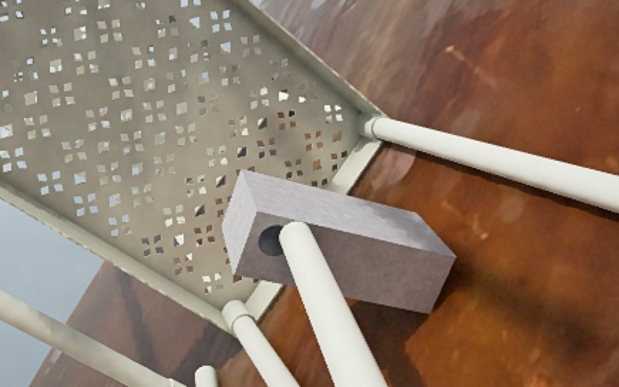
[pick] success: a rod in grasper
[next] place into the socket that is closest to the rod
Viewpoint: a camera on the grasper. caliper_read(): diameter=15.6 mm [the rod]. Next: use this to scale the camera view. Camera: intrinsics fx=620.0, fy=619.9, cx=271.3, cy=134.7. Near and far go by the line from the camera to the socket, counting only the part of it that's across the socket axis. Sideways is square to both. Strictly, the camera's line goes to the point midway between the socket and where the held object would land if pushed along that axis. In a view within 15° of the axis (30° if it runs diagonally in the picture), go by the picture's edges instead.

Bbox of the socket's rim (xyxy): [258, 225, 292, 256]
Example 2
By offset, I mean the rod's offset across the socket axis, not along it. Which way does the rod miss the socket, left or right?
right
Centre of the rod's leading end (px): [295, 235]
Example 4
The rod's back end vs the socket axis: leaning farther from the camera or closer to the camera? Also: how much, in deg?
1 degree closer
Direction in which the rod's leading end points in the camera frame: [-0.17, -0.32, 0.93]
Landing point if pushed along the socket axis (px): [295, 235]
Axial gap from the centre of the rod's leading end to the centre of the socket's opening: 0.2 mm
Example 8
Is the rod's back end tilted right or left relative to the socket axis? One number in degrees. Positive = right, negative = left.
-1
